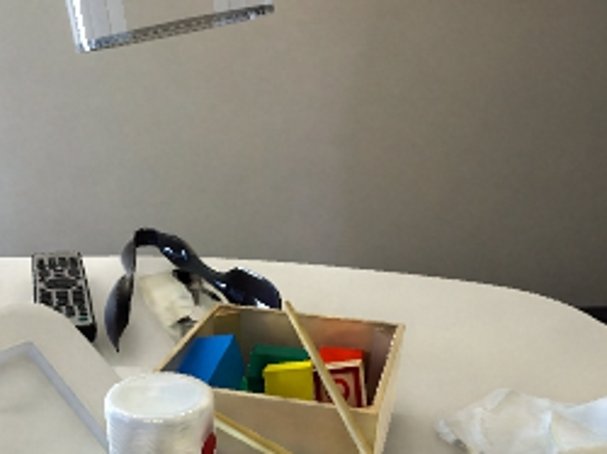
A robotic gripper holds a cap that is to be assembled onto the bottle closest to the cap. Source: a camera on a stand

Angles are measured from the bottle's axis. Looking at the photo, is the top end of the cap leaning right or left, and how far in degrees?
Left, 10°

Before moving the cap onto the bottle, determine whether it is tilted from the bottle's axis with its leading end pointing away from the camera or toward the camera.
toward

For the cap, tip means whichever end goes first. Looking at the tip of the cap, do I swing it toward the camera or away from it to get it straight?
Away
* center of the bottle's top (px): (159, 393)
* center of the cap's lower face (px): (175, 33)
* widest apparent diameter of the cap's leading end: 202 px
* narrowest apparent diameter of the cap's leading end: 6 px
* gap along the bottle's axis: 45.4 mm
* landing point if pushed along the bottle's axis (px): (185, 388)
